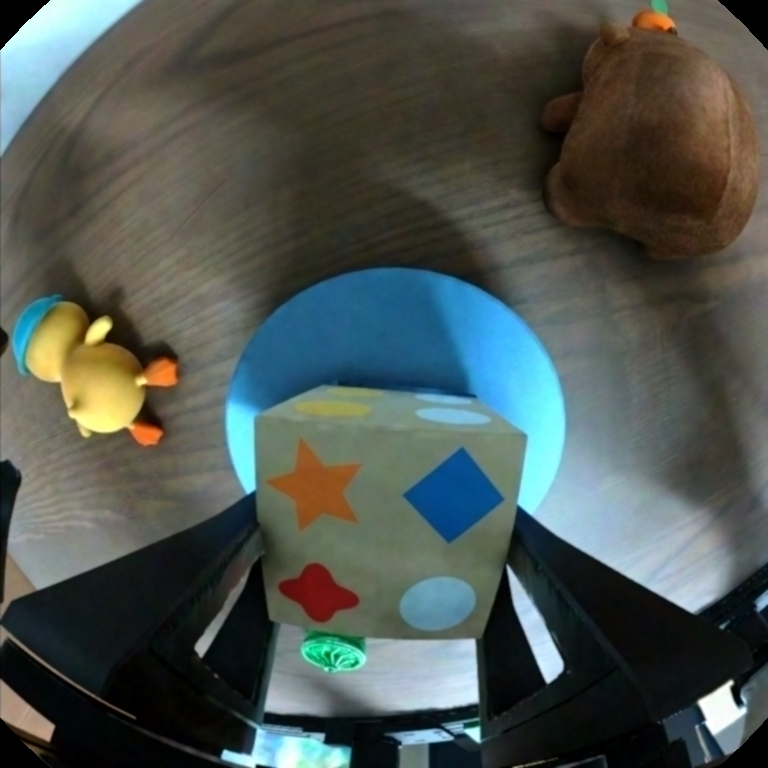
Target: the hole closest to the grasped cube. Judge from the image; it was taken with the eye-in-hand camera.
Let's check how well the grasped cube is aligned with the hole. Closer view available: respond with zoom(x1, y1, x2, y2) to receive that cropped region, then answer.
zoom(220, 240, 660, 680)
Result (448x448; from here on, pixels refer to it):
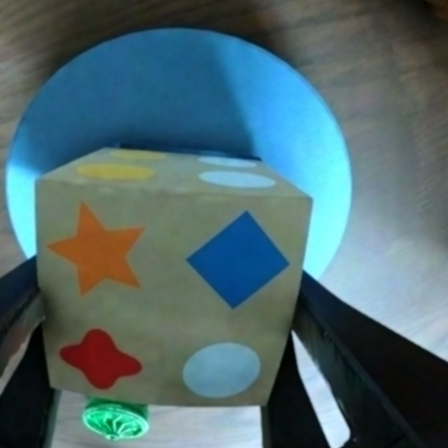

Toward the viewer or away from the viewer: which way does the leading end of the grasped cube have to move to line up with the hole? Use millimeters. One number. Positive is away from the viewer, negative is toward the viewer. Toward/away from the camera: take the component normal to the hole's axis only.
+0.6

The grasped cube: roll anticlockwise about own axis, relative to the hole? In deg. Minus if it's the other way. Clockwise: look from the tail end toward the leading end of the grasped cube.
+1

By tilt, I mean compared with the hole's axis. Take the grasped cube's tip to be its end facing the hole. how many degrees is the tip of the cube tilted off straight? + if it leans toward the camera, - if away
-12°

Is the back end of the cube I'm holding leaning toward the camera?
Yes.
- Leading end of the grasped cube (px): [174, 230]
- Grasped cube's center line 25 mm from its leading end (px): [171, 263]
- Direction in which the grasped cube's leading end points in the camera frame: [0.05, -0.11, 0.99]
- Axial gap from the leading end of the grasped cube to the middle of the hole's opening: 7.1 mm
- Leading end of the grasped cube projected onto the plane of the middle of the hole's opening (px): [175, 219]
